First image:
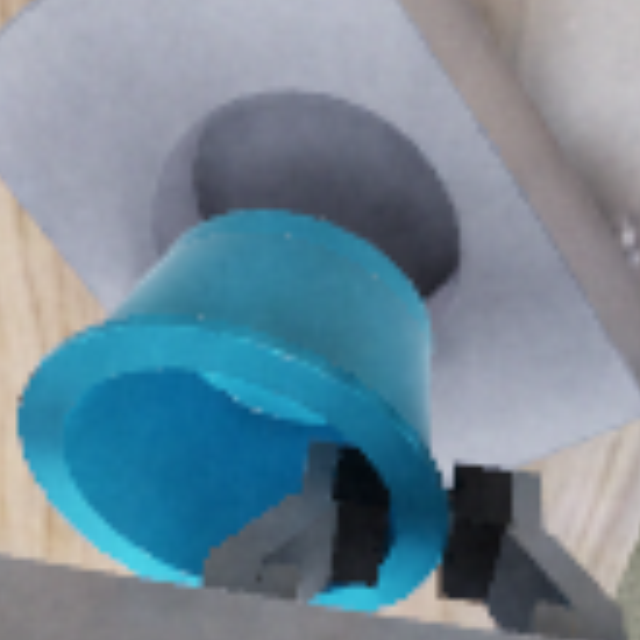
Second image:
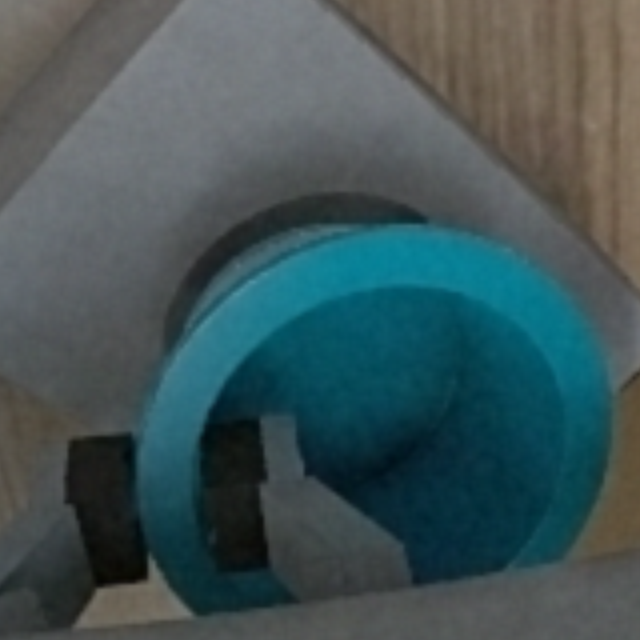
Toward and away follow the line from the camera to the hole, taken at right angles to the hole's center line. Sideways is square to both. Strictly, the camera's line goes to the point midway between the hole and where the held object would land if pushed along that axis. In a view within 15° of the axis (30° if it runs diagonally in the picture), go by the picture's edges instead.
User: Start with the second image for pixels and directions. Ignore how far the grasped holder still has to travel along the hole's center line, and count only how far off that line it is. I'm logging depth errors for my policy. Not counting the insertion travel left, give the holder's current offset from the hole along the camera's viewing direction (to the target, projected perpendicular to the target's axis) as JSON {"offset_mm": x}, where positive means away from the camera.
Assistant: {"offset_mm": -8}
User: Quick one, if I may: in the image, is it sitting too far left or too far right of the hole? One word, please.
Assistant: left
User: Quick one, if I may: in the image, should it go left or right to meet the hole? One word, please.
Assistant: right
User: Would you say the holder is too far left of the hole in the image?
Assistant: Yes
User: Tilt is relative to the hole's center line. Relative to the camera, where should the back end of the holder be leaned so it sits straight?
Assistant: Away from the camera
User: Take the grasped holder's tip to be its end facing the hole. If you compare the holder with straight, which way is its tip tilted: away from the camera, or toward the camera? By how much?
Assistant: Away from the camera, 13 degrees
